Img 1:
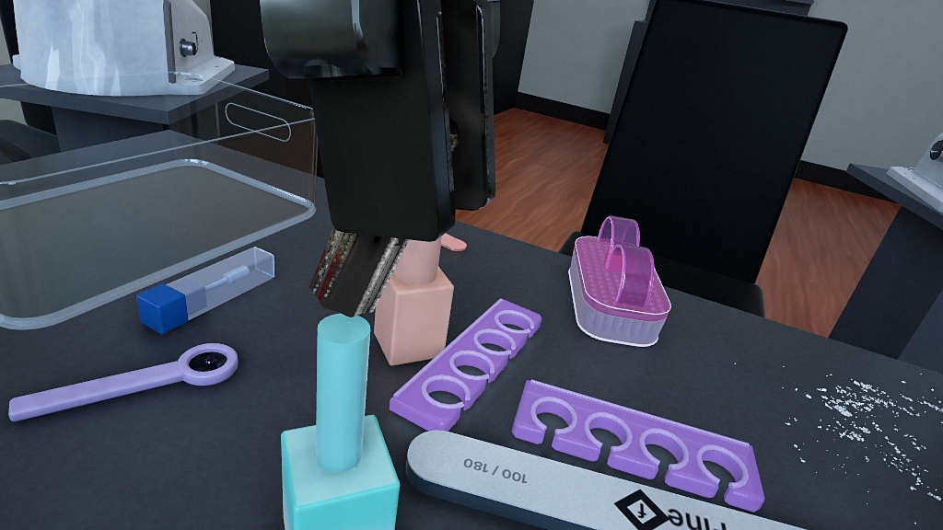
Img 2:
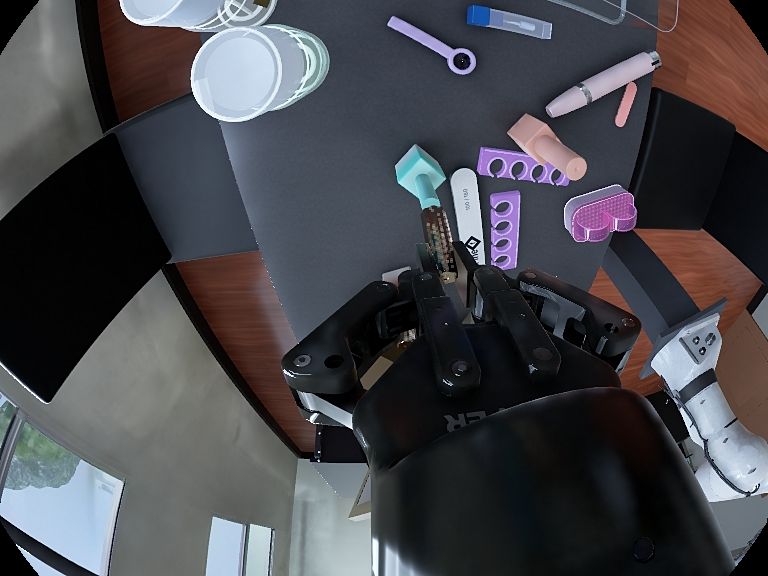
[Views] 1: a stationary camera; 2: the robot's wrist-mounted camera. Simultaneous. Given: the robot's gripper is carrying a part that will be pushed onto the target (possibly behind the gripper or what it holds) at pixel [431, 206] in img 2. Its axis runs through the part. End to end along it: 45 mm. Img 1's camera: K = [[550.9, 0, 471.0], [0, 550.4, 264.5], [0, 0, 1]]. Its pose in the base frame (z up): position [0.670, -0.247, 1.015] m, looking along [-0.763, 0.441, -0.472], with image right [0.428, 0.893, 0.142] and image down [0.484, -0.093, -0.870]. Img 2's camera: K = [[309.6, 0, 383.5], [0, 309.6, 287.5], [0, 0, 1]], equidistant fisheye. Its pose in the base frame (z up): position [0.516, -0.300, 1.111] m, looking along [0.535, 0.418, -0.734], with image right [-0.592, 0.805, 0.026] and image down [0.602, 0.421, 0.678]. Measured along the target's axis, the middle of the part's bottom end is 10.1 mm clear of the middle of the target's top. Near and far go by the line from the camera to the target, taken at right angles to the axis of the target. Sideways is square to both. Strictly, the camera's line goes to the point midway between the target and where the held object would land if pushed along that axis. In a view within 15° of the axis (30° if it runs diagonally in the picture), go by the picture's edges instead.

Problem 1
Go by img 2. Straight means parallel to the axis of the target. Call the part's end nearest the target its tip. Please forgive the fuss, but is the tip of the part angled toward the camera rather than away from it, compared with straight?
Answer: Yes
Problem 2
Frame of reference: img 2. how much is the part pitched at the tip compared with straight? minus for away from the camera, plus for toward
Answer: +19°
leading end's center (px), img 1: (344, 291)
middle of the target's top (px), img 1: (344, 327)
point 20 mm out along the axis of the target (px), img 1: (347, 250)
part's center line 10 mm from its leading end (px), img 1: (359, 257)
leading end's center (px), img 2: (433, 213)
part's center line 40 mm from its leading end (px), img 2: (444, 270)
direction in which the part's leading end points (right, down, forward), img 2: [-0.07, -0.88, 0.47]
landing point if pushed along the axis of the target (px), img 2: (430, 206)
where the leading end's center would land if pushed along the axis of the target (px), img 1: (343, 328)
